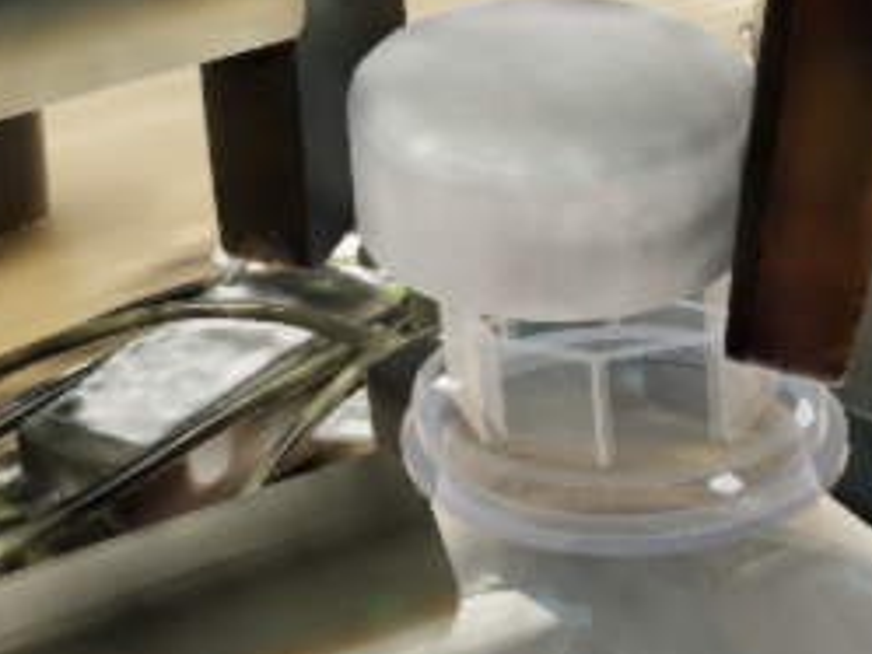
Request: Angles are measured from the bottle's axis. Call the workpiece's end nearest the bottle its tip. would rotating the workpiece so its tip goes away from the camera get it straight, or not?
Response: no
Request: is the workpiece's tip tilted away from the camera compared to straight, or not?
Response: yes
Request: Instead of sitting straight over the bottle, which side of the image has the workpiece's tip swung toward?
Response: Left
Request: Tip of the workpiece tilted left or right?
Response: Left
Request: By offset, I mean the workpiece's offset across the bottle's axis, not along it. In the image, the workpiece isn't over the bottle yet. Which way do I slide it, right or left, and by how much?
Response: Right, 3.0 mm
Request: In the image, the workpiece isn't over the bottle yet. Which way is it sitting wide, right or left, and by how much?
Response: Left, 3.0 mm
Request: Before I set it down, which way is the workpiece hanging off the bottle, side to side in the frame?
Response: Left
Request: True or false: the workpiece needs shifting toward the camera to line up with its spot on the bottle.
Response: True
